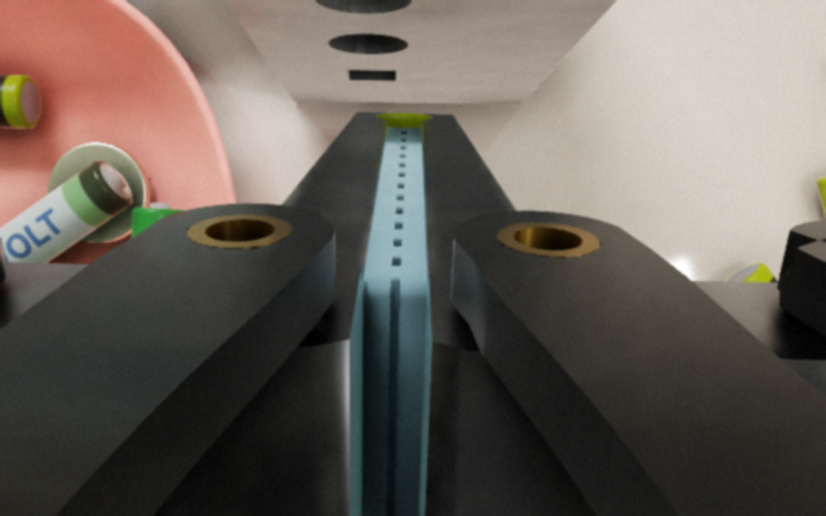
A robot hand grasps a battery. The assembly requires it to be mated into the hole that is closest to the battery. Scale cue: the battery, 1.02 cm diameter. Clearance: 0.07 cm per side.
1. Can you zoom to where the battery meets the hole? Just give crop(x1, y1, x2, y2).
crop(240, 0, 540, 300)
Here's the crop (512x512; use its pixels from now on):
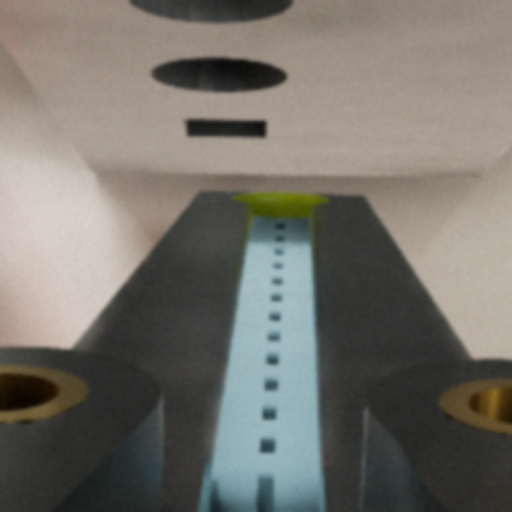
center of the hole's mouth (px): (219, 75)
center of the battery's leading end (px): (279, 201)
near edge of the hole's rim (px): (217, 57)
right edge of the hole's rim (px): (287, 77)
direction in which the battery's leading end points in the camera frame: [0.01, -1.00, 0.00]
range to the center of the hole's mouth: 12.0 cm
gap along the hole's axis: 1.14 cm
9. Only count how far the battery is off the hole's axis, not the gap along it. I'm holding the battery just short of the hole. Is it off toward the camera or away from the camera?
It's off toward the camera.
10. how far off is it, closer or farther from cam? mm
closer, 4.0 mm
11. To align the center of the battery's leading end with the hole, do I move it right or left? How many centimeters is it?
0.52 cm left
